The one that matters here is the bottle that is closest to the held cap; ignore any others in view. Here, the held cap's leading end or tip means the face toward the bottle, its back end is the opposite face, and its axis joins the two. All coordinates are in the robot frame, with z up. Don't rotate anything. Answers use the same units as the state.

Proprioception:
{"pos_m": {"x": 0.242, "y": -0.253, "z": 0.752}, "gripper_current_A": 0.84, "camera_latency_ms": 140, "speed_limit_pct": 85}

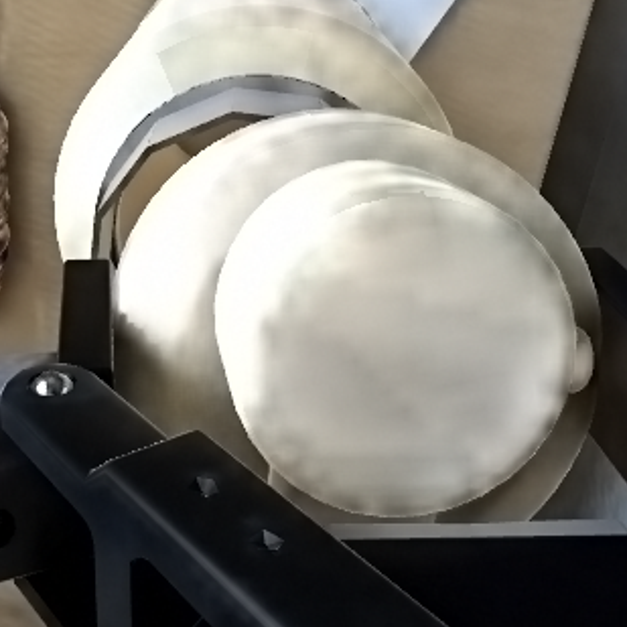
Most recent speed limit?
85%
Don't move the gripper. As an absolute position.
{"x": 0.242, "y": -0.253, "z": 0.752}
